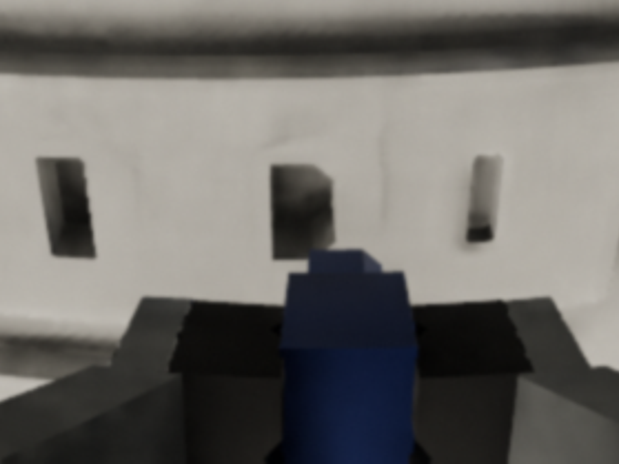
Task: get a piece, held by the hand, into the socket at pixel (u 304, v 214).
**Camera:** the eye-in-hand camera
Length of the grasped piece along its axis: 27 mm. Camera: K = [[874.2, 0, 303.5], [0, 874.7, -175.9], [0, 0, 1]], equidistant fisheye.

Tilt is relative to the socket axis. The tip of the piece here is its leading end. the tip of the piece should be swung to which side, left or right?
left

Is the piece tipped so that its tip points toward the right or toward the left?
Its tip points toward the right.

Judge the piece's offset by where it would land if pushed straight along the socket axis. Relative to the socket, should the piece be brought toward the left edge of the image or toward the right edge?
It should be brought toward the left edge.

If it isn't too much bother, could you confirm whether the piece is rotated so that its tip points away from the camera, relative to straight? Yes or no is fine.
Yes

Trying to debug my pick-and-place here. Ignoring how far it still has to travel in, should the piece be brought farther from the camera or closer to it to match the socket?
Farther

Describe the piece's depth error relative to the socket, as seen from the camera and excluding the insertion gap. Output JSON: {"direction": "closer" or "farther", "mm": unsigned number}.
{"direction": "closer", "mm": 10.0}
